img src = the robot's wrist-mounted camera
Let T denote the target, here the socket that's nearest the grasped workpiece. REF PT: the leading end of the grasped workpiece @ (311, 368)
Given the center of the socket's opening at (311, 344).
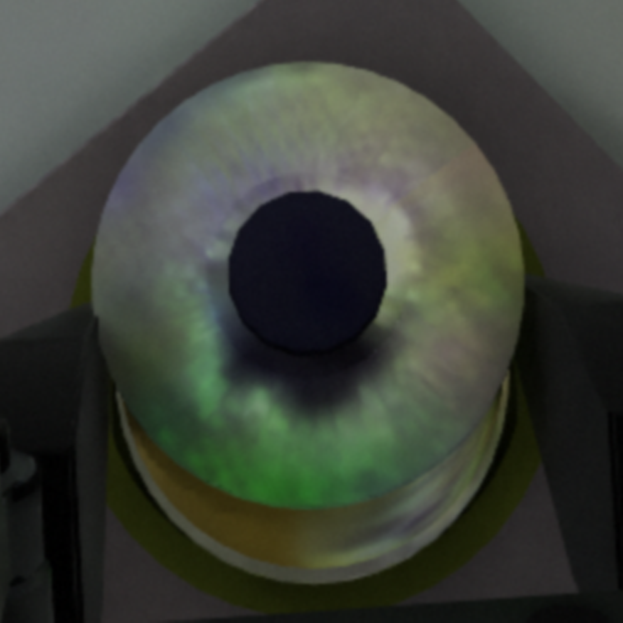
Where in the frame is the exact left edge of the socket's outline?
(96, 355)
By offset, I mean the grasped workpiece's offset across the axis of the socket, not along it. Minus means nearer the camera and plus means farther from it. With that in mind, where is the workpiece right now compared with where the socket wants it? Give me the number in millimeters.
-3.0 mm
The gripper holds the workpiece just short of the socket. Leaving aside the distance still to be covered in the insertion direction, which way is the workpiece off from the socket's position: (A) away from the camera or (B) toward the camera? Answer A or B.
B
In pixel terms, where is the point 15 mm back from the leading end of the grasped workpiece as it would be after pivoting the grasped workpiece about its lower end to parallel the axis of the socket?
(309, 318)
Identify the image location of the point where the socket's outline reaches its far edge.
(299, 133)
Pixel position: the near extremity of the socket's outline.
(324, 580)
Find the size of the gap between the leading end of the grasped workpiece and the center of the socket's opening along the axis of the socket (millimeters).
2.2
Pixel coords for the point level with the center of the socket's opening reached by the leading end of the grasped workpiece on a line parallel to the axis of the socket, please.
(312, 375)
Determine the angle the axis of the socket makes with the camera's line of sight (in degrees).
17
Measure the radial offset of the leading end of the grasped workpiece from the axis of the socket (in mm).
3.0
